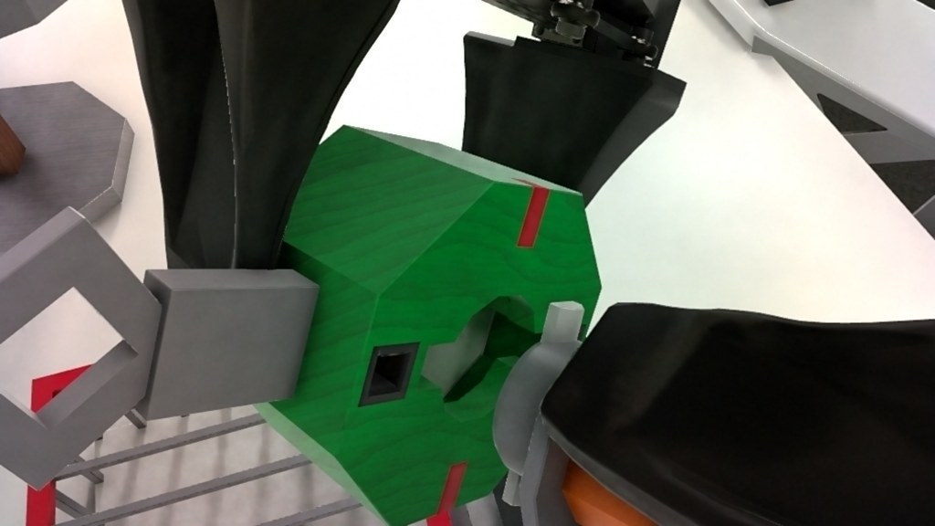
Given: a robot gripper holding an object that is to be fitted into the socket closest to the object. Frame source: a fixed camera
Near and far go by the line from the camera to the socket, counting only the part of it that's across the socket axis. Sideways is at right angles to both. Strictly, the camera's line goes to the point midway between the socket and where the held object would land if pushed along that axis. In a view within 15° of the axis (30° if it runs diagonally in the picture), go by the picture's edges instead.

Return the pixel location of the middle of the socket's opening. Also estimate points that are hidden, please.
(490, 358)
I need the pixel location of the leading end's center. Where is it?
(531, 398)
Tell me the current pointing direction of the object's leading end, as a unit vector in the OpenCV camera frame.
[-0.75, -0.27, 0.60]
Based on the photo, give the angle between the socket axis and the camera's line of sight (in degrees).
58°
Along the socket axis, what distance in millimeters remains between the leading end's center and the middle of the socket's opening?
14 mm
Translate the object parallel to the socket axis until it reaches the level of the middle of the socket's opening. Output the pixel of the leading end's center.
(471, 363)
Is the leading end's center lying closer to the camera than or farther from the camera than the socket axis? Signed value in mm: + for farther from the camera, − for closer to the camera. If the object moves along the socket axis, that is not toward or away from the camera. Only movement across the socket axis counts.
-5
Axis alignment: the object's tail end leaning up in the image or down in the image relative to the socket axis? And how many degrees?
Up, 4°
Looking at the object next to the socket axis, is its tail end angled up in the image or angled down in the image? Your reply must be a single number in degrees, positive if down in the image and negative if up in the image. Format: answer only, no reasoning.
-4
